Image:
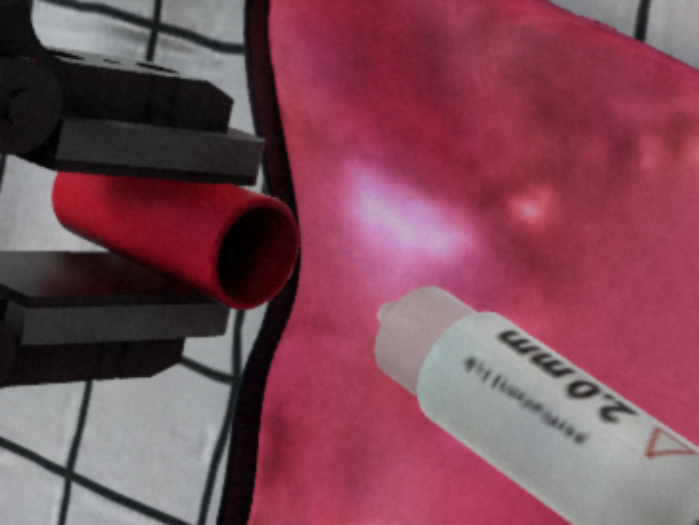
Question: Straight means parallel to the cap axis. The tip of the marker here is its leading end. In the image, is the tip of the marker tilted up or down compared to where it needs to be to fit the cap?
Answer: up
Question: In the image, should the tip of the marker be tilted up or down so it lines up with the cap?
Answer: down
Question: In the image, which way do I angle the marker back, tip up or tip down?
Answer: Tip down
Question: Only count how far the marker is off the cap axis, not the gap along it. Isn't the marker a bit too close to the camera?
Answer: Yes
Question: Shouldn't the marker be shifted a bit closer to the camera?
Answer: No
